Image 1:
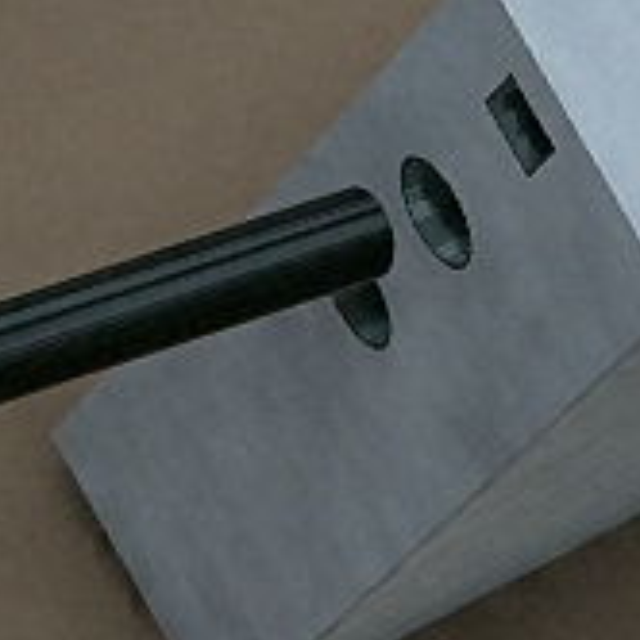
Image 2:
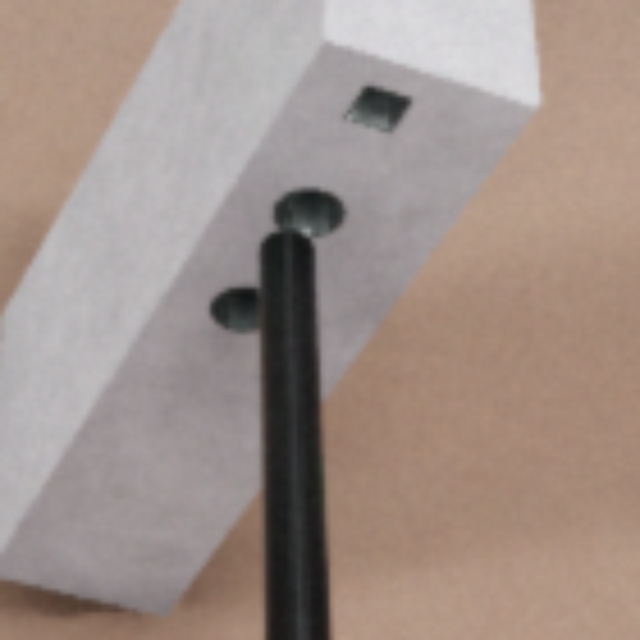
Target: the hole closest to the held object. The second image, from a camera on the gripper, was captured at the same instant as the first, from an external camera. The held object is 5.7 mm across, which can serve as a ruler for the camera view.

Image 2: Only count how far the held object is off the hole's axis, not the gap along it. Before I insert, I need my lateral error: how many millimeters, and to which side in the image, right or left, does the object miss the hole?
2.3 mm, left
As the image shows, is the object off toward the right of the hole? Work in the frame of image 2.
No
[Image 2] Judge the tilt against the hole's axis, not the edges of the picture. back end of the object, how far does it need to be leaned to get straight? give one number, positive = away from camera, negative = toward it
+13°
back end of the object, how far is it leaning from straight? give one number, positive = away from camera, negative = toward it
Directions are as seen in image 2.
-13°
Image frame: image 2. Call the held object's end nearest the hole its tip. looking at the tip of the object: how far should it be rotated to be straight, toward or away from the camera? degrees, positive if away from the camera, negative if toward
-13°
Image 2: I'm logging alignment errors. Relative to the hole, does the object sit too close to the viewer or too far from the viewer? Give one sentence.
It sits too far from the viewer.
